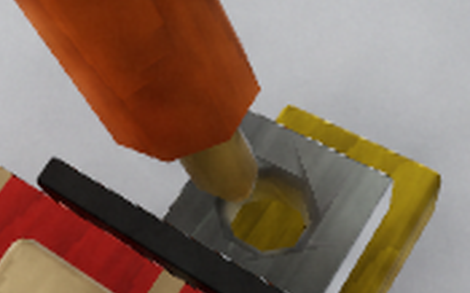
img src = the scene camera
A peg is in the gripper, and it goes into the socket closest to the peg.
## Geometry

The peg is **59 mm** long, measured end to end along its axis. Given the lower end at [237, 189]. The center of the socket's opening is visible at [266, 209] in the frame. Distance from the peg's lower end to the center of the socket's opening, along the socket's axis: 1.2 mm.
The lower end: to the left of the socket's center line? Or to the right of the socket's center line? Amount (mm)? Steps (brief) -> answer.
Lower end at [237, 189], socket at [266, 209]
Gap along the axis ≈ 1.2 mm
Pushed straight in, it lands at [237, 194]
Its miss has a component of 26.9 px to the left
Scale that way ≈ 10.8 px/mm
Offset = 26.9 / 10.8 = 2.5 mm
Answer: Left, 2.5 mm
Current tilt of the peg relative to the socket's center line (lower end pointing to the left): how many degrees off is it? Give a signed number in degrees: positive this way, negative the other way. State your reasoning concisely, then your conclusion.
Lower end at [237, 189]
20 mm back along its center line: [163, 67]
If it were straight, that would be at [222, 88]
The difference has a component of 57.5 px to the left
At about 12.48 px/mm, that's 57.5 / 12.48 = 4.6 mm
Its tail end leans asin(4.6 / 20) = 13° that way, so its lower end points to the right
Answer: -13
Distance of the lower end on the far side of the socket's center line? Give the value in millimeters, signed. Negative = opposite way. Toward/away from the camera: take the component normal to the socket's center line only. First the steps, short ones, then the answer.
Lower end at [237, 189], socket at [266, 209]
Gap along the axis ≈ 1.2 mm
Pushed straight in, it lands at [237, 194]
Its miss has a component of 16.7 px further from the camera
Scale that way ≈ 9.63 px/mm
Offset = 16.7 / 9.63 = 1.7 mm
Answer: 1.7
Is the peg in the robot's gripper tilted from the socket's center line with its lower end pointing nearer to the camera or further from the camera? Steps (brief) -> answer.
Lower end at [237, 189]
20 mm back along its center line: [163, 67]
If it were straight, that would be at [222, 88]
The difference has a component of 30.5 px further from the camera
At about 10.35 px/mm, that's 30.5 / 10.35 = 2.9 mm
Its tail end leans asin(2.9 / 20) = 8° that way, so its lower end points nearer to the camera
Answer: Nearer
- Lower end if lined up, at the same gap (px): [266, 204]
